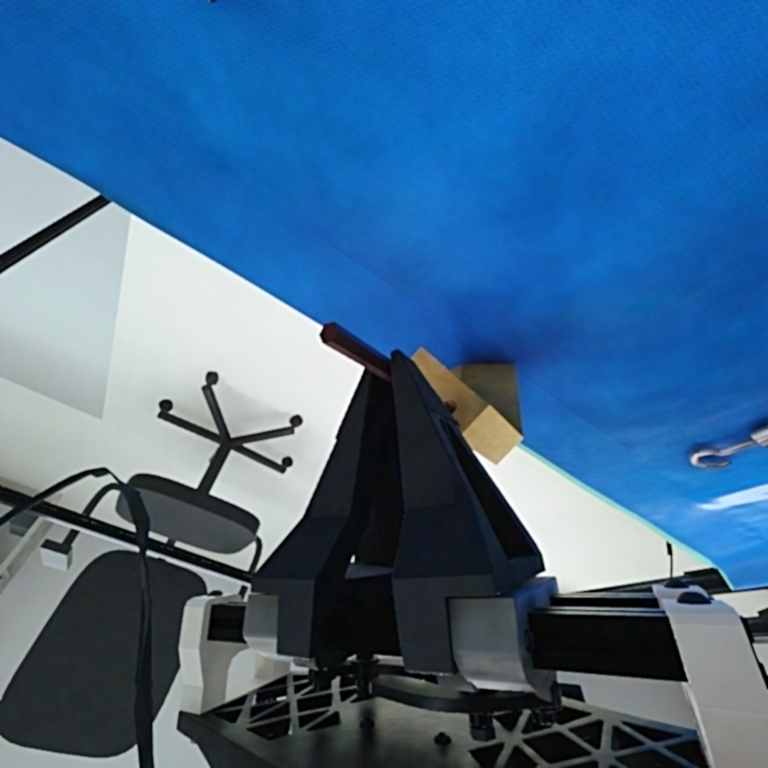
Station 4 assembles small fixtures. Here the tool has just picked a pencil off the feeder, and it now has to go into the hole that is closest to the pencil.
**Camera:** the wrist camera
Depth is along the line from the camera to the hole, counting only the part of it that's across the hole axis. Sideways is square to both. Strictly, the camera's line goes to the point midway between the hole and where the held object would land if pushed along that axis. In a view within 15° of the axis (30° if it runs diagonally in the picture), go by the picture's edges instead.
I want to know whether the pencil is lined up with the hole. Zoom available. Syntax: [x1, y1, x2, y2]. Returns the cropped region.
[380, 370, 480, 470]
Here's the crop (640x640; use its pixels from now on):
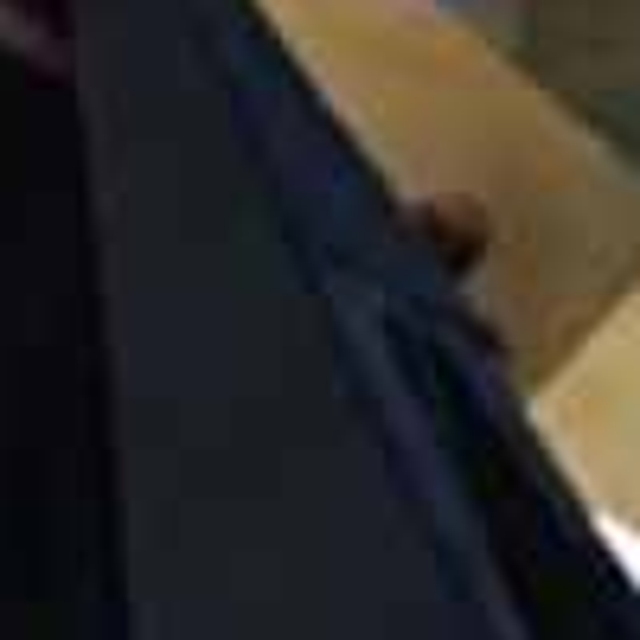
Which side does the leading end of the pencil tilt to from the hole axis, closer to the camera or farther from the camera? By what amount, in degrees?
Hard to tell from this view: probably between 10 degrees closer and 21 degrees farther. I'd look again from closer, or from another side.
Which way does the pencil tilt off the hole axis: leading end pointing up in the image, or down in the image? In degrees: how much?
Hard to tell from this view: probably between 26 degrees up and 5 degrees down. A closer look or another angle would help.
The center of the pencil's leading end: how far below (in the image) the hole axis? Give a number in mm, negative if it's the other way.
0
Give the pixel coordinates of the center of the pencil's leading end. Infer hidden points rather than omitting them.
(422, 227)
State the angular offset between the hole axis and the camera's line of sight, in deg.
32
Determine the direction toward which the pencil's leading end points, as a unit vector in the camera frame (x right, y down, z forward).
[0.50, 0.27, 0.82]
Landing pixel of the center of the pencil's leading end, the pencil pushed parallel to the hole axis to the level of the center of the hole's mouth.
(437, 240)
